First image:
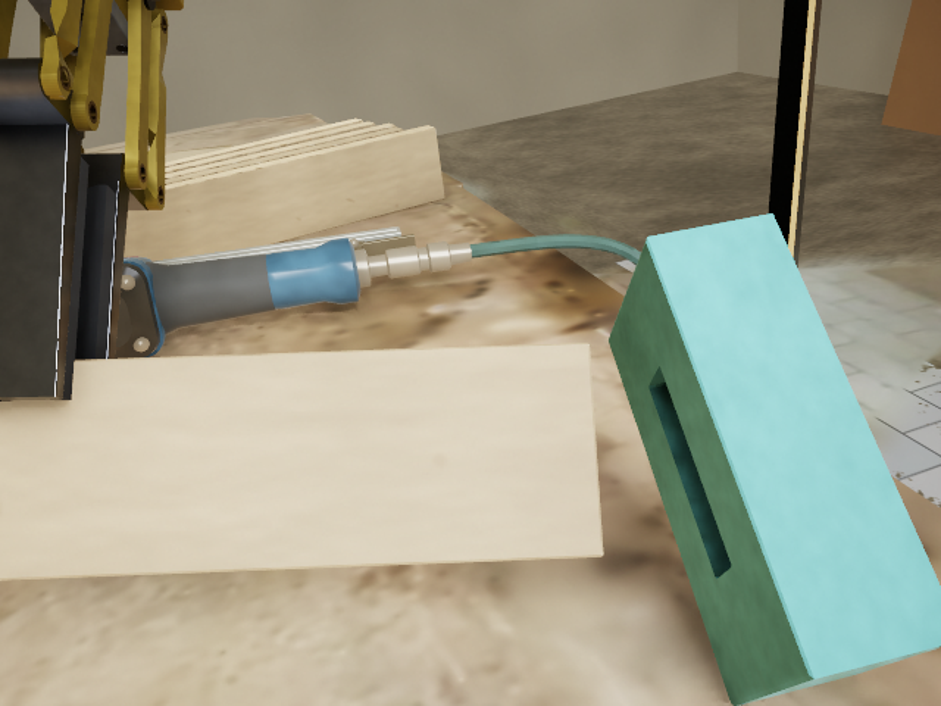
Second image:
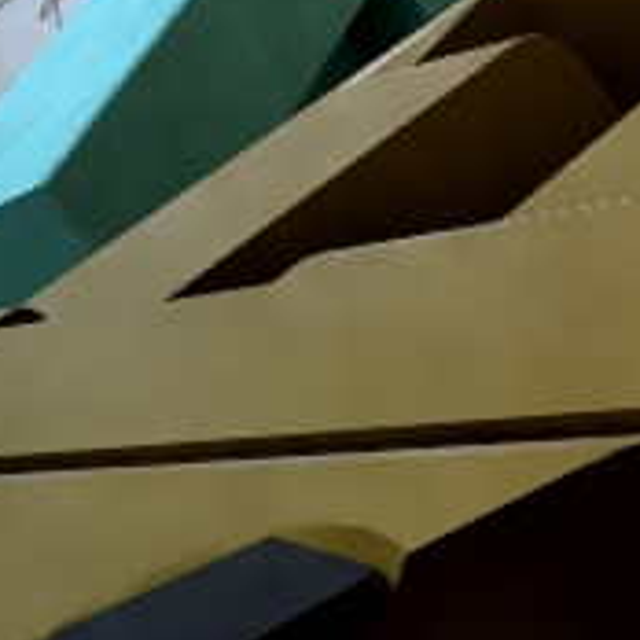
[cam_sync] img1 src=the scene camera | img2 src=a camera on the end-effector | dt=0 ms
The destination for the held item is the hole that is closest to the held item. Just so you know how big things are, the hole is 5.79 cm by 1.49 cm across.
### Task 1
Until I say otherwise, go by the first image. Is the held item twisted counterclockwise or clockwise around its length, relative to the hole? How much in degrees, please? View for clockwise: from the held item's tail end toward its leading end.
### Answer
Clockwise, 13°

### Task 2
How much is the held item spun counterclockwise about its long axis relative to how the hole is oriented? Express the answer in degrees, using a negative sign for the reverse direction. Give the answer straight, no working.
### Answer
-13

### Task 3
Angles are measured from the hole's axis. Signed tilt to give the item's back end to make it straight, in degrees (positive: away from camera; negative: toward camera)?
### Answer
-5°

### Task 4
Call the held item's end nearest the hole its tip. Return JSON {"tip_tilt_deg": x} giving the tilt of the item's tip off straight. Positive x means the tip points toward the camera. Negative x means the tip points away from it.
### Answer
{"tip_tilt_deg": 5}

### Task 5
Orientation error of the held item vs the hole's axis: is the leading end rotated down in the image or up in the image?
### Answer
Down

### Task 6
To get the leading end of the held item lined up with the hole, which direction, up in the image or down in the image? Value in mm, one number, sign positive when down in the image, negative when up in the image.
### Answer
10.9

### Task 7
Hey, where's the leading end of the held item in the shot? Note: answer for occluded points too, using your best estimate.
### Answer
(593, 449)

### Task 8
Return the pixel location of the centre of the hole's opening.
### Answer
(687, 470)

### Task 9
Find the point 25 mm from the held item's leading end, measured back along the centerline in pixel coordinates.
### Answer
(501, 453)

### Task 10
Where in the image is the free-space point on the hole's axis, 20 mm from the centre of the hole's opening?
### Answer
(617, 485)

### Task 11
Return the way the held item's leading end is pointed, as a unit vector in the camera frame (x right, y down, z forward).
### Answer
[1.00, -0.03, 0.02]

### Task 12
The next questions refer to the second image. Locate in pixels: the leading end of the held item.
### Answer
(446, 72)

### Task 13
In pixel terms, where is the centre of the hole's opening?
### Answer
(352, 104)

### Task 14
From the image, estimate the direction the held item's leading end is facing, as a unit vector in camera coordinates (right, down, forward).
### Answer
[-0.69, 0.18, 0.70]

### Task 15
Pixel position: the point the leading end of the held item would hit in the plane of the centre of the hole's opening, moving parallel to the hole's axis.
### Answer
(314, 130)

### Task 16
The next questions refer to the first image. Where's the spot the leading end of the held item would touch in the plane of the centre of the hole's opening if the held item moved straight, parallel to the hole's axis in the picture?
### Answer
(677, 431)

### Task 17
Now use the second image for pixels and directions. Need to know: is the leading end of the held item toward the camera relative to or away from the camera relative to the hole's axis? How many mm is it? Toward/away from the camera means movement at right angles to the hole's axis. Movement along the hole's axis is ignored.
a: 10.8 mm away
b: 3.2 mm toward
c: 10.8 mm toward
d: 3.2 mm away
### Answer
c

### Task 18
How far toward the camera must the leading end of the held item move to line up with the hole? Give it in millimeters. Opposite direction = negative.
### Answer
-10.8
